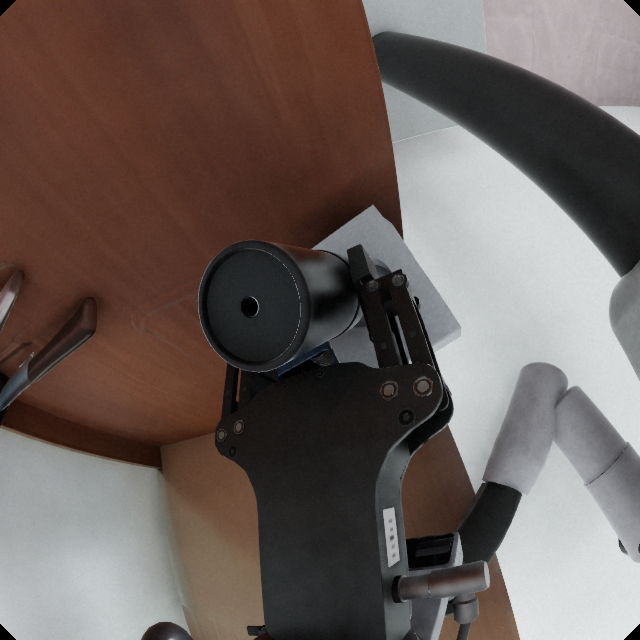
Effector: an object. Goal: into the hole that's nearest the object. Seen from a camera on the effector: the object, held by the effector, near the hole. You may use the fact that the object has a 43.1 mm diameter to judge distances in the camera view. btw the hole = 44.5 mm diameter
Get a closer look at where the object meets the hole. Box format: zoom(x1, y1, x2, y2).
zoom(170, 160, 420, 410)
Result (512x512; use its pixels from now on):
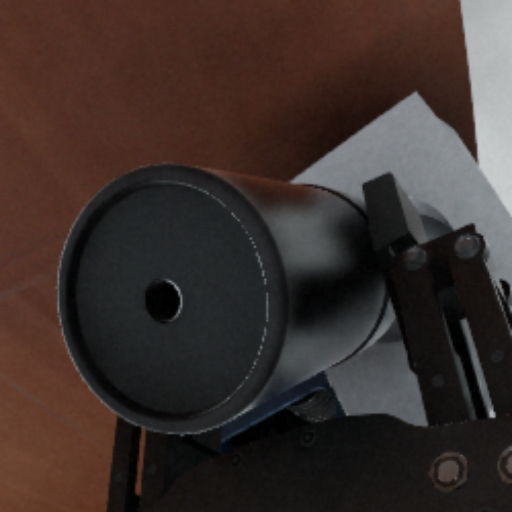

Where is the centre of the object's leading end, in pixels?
(322, 274)

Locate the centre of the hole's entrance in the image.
(386, 267)

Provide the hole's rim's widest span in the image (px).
152

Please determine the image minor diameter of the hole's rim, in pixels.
139

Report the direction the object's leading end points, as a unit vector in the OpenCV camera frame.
[0.34, -0.13, 0.93]

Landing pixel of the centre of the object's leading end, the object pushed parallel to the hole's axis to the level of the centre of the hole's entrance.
(360, 297)

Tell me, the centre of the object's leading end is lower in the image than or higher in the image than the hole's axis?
lower

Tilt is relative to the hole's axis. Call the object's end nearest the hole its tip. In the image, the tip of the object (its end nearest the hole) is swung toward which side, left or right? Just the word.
left

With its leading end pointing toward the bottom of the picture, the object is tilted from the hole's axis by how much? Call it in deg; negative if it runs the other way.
-17.7

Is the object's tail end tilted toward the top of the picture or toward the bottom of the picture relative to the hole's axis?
down
